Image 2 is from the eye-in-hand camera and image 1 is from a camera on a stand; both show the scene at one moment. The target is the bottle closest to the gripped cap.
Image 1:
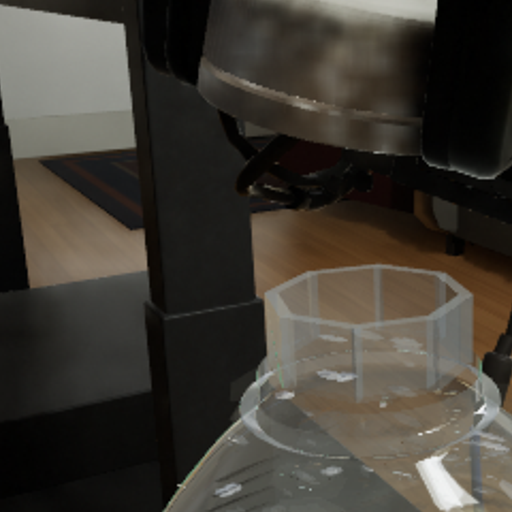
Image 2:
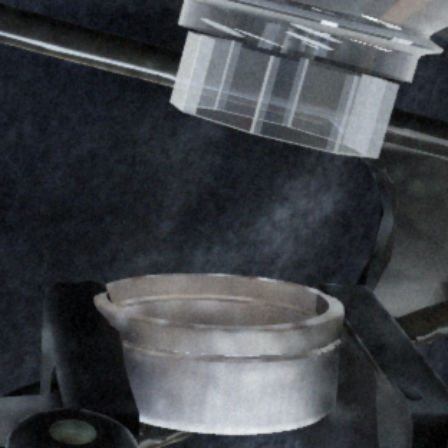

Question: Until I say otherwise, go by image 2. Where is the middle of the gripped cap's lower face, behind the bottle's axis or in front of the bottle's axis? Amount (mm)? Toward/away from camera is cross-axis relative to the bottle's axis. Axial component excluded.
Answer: 5.0 mm behind
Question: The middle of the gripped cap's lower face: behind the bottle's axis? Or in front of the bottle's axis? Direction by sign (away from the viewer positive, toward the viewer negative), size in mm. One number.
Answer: 5.0
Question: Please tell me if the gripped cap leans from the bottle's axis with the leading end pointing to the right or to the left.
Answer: left
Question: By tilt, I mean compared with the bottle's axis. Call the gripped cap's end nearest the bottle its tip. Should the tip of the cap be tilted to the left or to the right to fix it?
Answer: The tip should be tilted to the right.
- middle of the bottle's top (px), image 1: (368,293)
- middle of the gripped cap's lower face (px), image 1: (340,111)
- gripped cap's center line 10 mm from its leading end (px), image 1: (358,11)
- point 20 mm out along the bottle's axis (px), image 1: (362,112)
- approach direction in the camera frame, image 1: [0.01, 0.96, 0.29]
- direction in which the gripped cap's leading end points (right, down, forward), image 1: [-0.21, 0.91, 0.35]
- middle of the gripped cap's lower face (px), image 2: (216,298)
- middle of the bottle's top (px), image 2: (271,129)
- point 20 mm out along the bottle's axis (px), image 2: (223,302)
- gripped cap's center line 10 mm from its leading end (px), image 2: (213,383)
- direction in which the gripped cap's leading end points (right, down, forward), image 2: [0.01, -0.99, -0.13]
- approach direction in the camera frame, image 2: [0.24, -0.96, -0.15]
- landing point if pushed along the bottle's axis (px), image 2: (264,124)
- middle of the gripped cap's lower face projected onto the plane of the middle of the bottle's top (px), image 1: (347,307)
